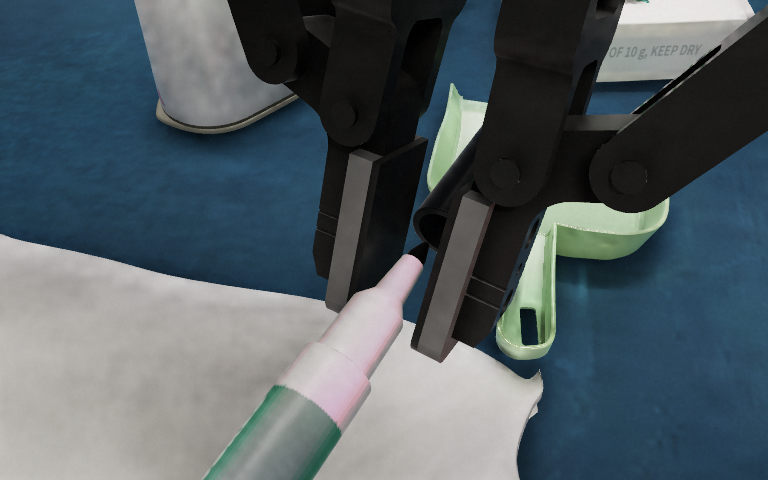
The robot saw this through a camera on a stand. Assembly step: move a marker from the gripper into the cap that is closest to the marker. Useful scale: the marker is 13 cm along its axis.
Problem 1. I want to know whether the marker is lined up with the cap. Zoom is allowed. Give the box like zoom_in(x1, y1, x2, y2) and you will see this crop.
zoom_in(310, 90, 550, 330)
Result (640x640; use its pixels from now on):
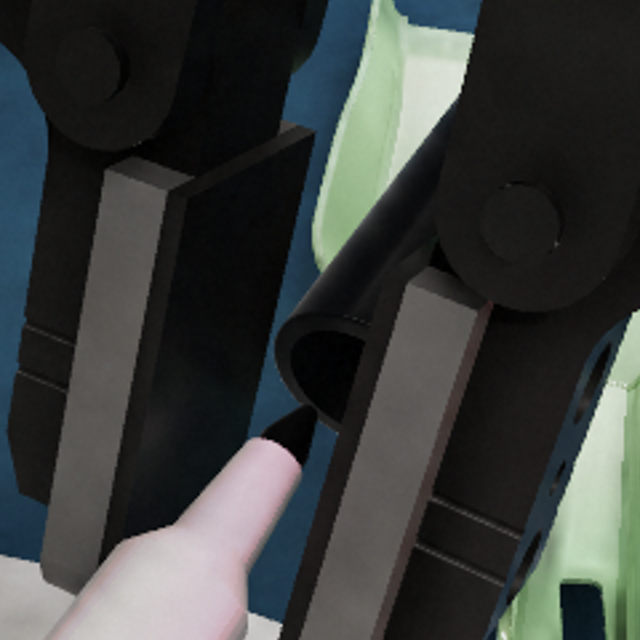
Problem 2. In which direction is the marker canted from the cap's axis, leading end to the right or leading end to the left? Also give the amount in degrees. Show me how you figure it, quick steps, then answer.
Leading end at (309, 411)
20 mm back along its center line: (179, 594)
If it were straight, that would be at (182, 598)
The difference has a component of 5.0 px to the left
At about 13.66 px/mm, that's 5.0 / 13.66 = 0.4 mm
Its rear end leans asin(0.4 / 20) = 1° that way, so its leading end points to the right
Answer: Right, 1°
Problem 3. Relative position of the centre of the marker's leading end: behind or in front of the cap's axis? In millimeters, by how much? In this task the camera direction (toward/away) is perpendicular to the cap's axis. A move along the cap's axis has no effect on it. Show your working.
Leading end at (309, 411), cap at (354, 384)
Gap along the axis ≈ 8.8 mm
Pushed straight in, it lands at (359, 338)
Its miss has a component of 41.8 px toward the viewer
Scale that way ≈ 7.03 px/mm
Offset = 41.8 / 7.03 = 5.9 mm
Answer: In front, 5.9 mm
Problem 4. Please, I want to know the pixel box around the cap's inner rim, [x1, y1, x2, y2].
[290, 330, 420, 437]
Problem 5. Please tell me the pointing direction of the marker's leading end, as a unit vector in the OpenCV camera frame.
[0.51, -0.67, 0.54]
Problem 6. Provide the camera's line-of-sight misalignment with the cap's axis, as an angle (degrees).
55°
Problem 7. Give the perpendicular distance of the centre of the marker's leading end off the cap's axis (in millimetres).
6.2 mm
